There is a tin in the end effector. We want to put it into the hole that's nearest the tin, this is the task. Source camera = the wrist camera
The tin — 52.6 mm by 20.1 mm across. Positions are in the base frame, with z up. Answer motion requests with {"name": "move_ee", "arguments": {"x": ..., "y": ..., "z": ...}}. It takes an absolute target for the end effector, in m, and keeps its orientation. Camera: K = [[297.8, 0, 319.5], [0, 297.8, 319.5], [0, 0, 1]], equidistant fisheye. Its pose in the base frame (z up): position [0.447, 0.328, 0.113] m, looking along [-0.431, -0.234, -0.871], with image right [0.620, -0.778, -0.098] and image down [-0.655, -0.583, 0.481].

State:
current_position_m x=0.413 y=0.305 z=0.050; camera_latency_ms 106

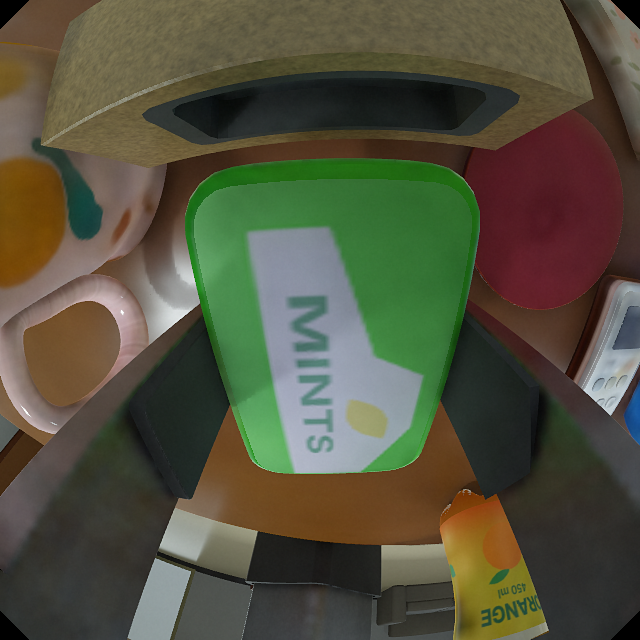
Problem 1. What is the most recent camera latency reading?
106 ms
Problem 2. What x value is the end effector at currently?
0.413 m
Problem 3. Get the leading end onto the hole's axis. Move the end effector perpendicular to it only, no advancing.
{"name": "move_ee", "arguments": {"x": 0.413, "y": 0.305, "z": 0.050}}
